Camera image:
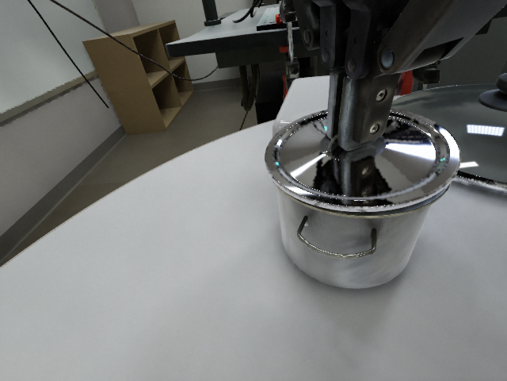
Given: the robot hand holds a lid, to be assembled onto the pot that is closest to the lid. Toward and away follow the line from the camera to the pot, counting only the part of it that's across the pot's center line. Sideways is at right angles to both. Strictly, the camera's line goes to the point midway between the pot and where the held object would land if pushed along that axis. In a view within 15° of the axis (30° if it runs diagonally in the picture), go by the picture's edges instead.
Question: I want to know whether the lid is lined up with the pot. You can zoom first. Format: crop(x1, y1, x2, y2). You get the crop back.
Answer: crop(200, 10, 500, 310)
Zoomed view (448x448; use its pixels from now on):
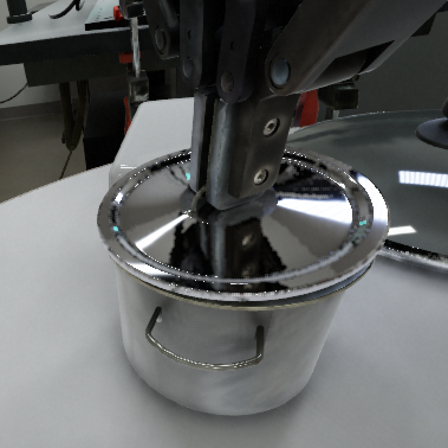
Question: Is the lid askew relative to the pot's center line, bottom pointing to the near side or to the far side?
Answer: Far side
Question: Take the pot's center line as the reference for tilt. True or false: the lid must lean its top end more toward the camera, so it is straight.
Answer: False
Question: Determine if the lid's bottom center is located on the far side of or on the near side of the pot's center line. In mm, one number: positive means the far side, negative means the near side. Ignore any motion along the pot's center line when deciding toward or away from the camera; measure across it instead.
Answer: 0
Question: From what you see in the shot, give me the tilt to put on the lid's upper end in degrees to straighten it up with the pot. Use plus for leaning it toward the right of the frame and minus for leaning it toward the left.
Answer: 2°
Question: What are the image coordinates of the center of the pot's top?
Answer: [225, 219]
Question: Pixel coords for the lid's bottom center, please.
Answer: [225, 207]
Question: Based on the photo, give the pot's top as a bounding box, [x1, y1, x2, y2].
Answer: [102, 166, 378, 306]
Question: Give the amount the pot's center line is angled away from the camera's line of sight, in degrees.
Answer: 59
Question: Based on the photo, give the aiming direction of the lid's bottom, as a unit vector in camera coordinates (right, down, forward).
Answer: [0.19, 0.74, 0.64]
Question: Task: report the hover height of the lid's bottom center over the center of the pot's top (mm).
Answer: 6
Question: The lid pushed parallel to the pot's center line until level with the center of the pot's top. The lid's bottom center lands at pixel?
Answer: [224, 220]
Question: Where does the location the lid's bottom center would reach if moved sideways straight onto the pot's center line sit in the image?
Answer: [227, 206]
